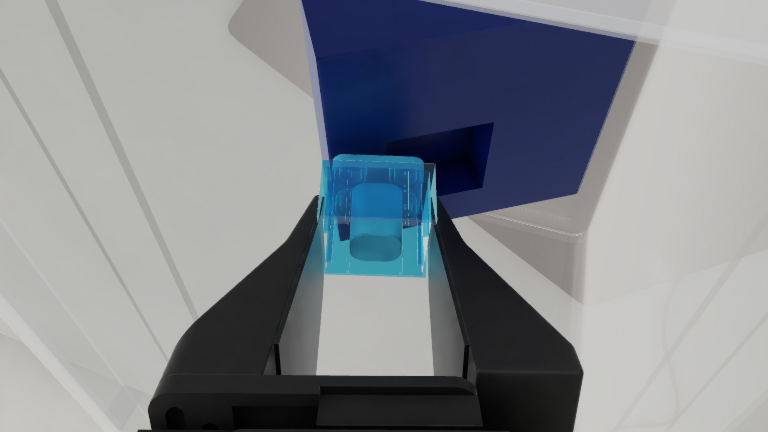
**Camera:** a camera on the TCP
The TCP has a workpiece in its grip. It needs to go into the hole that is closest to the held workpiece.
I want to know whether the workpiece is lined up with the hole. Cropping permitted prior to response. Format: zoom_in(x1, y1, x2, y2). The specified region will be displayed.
zoom_in(200, 0, 590, 390)
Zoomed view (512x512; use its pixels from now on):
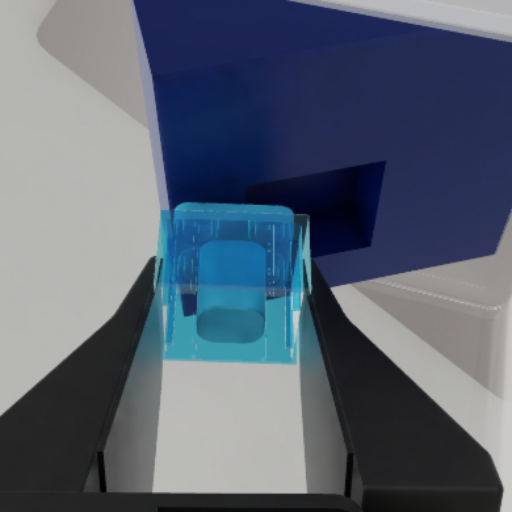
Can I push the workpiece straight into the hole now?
Not yet. Tilt the workpiece's rear end 13 degrees right and 3 degrees to the far side, pivoting on its leading end. Twist it 3 degrees counterclockwise, as seen from its rear end. Move the workpiece 19.4 mm right and 10.0 mm to the far side. Then slide it straight in.
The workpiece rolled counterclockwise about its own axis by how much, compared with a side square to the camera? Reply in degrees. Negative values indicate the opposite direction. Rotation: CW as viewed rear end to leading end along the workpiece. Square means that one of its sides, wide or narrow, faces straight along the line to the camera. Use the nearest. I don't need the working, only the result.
-1
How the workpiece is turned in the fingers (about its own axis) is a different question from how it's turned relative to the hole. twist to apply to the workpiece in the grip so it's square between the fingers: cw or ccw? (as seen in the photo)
ccw
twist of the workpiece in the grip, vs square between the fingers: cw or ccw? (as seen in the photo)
cw
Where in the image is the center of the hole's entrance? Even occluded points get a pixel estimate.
(312, 218)
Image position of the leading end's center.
(232, 238)
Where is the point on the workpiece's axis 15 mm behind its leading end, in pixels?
(231, 292)
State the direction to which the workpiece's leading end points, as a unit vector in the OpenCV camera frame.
[0.01, -0.83, 0.56]
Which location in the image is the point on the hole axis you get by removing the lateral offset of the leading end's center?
(318, 237)
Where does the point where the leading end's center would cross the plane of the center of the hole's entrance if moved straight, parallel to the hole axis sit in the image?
(227, 219)
